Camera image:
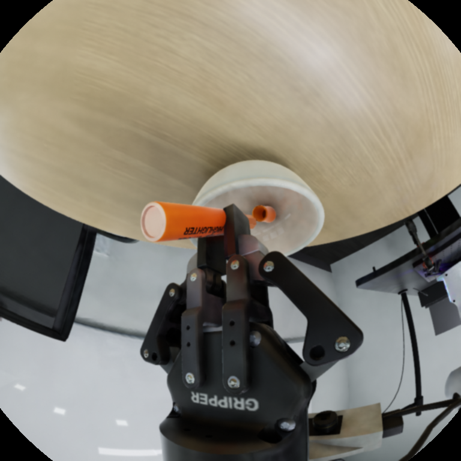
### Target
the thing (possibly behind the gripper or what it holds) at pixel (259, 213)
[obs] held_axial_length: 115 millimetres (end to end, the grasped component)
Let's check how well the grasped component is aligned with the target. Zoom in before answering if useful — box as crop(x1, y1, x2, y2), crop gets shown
crop(200, 180, 300, 280)
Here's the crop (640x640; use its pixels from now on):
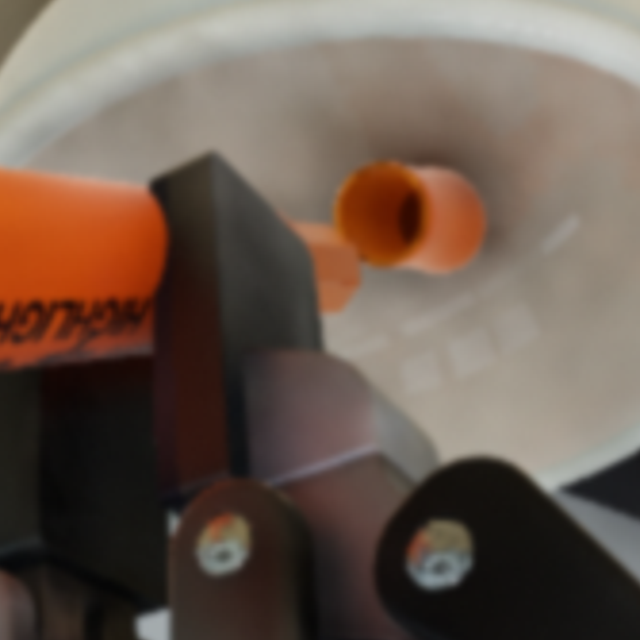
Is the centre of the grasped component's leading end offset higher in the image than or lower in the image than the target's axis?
lower
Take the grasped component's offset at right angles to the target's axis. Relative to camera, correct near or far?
Far
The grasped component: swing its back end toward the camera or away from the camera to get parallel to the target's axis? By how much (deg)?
away, 4°
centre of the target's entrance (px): [380, 214]
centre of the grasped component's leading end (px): [318, 271]
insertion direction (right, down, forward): [0.51, -0.03, 0.86]
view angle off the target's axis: 23°
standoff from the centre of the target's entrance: 28.7 mm
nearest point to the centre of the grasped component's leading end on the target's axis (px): [305, 205]
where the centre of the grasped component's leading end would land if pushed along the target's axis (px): [392, 271]
